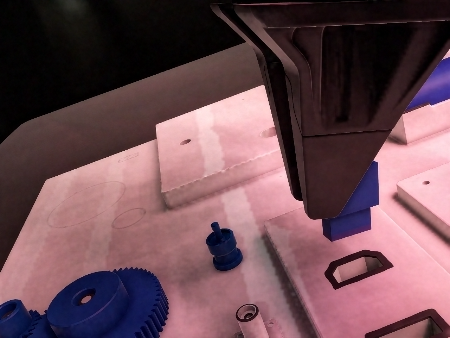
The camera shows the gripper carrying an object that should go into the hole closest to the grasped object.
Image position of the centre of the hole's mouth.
[355, 266]
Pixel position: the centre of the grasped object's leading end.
[345, 230]
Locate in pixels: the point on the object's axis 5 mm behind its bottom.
[345, 219]
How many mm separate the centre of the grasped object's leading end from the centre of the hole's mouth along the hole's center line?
16.0 mm
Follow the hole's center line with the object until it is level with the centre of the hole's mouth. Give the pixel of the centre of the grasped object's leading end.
[354, 264]
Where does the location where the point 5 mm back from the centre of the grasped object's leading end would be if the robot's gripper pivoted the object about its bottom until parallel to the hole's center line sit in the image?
[342, 219]
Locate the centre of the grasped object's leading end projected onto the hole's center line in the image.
[347, 233]
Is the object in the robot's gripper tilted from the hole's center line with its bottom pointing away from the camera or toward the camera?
toward
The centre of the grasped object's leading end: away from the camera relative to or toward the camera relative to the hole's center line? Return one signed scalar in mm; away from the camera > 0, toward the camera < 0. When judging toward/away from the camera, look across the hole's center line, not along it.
1.6
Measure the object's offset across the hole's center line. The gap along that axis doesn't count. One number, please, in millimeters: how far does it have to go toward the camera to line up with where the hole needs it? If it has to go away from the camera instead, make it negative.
+1.6 mm
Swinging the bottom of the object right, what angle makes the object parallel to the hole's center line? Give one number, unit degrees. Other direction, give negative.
10
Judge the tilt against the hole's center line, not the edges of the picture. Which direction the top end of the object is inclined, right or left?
It is inclined to the right.
